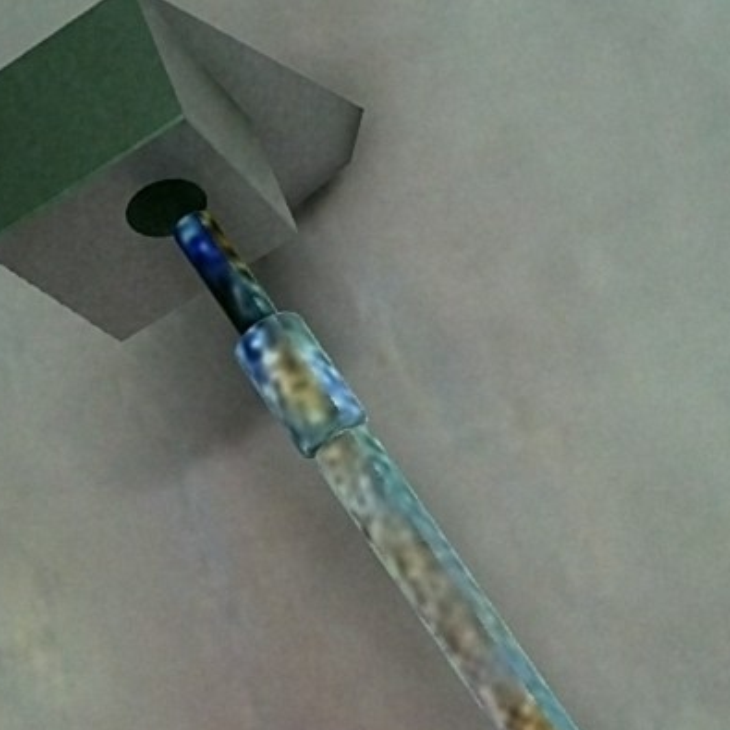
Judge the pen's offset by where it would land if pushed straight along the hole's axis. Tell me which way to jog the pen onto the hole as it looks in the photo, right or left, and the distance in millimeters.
Left, 2.1 millimeters
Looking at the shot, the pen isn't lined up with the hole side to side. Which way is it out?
Right
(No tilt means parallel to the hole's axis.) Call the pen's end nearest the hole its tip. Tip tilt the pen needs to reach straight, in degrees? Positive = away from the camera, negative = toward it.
+9°
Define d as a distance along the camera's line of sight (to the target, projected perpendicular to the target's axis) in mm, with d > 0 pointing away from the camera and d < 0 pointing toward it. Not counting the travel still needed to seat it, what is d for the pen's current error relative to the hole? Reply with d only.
2.6
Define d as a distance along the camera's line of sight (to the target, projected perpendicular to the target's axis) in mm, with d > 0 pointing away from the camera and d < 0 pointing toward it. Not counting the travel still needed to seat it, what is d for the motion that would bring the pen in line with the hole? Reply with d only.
-2.6
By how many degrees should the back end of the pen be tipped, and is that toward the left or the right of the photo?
12°, toward the left.
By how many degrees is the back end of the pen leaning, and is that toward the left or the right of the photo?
12°, toward the right.
